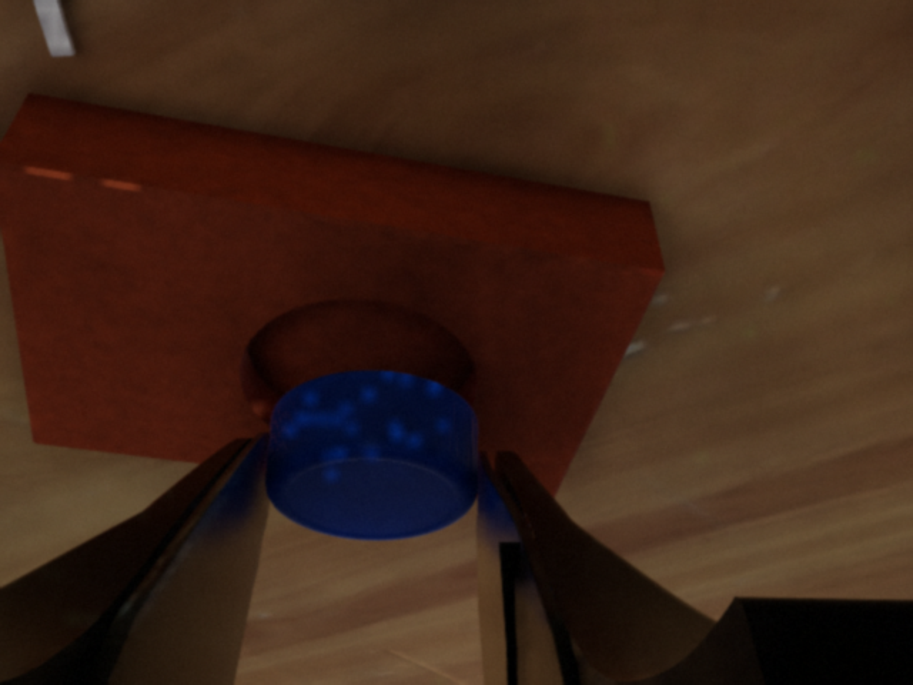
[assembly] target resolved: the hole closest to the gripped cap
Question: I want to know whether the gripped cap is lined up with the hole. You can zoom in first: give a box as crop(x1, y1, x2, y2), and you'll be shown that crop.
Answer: crop(180, 130, 690, 640)
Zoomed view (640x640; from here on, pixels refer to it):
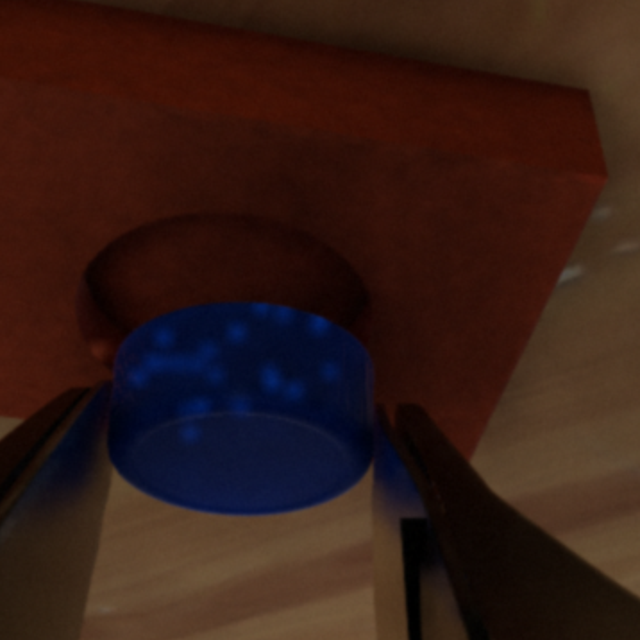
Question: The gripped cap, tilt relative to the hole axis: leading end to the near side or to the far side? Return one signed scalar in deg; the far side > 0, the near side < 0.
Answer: -9
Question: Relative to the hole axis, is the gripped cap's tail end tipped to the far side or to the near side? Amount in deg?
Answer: Far side, 9°
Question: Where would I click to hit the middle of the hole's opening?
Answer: [224, 320]
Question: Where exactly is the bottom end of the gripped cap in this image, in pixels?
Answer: [244, 373]
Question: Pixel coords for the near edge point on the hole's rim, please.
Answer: [232, 212]
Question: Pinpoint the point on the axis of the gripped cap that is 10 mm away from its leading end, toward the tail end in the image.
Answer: [241, 449]
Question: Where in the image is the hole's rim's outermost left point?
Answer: [75, 309]
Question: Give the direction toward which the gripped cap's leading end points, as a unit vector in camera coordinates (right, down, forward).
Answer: [-0.01, -0.81, 0.58]
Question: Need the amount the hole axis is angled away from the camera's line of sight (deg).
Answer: 48°
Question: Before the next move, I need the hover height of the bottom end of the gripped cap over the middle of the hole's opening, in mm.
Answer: 8.3 mm
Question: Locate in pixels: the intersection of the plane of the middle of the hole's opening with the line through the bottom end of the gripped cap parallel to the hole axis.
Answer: [248, 320]
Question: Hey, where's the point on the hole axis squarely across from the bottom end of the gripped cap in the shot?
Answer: [220, 372]
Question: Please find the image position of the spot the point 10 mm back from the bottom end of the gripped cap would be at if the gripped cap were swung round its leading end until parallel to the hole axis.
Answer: [240, 442]
